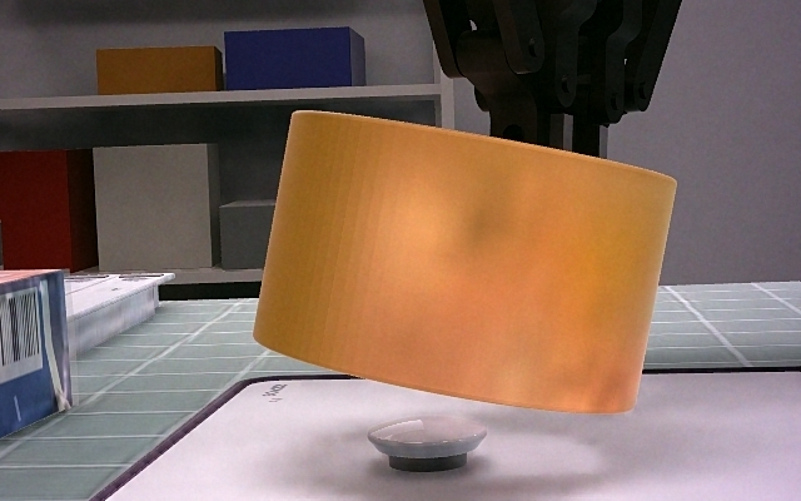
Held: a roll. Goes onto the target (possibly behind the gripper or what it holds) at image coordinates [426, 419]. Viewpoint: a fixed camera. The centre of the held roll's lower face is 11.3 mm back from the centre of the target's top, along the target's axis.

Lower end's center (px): (442, 371)
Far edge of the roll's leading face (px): (439, 351)
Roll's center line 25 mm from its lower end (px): (460, 271)
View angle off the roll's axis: 84°
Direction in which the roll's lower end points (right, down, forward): [-0.18, 0.98, 0.03]
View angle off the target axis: 79°
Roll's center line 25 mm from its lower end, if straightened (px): (439, 269)
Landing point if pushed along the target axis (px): (444, 416)
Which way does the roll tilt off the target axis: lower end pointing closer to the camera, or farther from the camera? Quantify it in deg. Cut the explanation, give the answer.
3° closer
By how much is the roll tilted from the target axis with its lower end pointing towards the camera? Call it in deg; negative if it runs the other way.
+3
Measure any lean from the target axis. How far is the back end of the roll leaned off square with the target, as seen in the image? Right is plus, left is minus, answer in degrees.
12°
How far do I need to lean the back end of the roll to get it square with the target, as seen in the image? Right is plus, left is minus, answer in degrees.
-12°
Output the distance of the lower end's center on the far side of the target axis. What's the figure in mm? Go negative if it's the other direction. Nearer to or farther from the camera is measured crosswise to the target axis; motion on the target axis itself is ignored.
+3
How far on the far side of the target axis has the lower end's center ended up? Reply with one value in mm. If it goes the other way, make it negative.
+3
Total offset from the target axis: 6 mm
